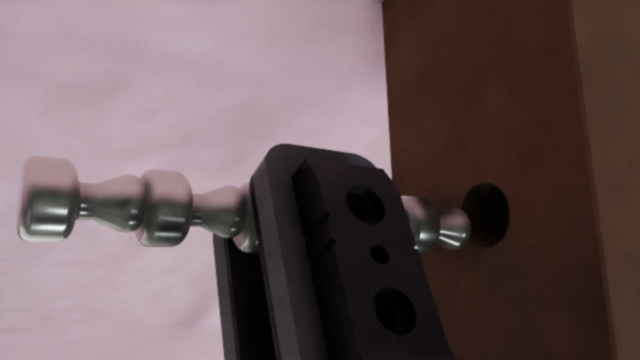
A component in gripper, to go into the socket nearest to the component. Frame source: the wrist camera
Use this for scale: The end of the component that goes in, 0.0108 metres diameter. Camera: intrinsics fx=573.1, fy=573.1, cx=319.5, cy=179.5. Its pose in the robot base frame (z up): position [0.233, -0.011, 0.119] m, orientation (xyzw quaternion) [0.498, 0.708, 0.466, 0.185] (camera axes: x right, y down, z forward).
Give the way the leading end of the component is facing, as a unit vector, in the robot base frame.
[0.03, 1.00, -0.01]
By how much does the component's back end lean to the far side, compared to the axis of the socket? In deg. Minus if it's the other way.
-2
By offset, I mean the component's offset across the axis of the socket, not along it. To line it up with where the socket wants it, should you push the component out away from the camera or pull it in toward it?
Pull in
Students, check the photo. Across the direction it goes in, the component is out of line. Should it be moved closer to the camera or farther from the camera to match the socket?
Closer
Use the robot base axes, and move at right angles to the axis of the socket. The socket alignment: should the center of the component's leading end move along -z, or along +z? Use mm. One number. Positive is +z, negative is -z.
-1.7
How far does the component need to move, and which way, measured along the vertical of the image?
3.0 mm toward the top
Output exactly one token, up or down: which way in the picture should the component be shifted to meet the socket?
up
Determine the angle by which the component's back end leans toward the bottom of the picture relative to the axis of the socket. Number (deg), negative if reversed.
0
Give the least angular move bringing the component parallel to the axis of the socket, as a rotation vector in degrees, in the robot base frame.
[1, 0, 2]
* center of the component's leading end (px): (459, 228)
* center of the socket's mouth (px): (483, 215)
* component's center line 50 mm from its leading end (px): (235, 218)
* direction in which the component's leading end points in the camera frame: [0.86, 0.08, 0.50]
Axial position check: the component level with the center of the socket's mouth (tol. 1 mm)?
no
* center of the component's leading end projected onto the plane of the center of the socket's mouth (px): (476, 229)
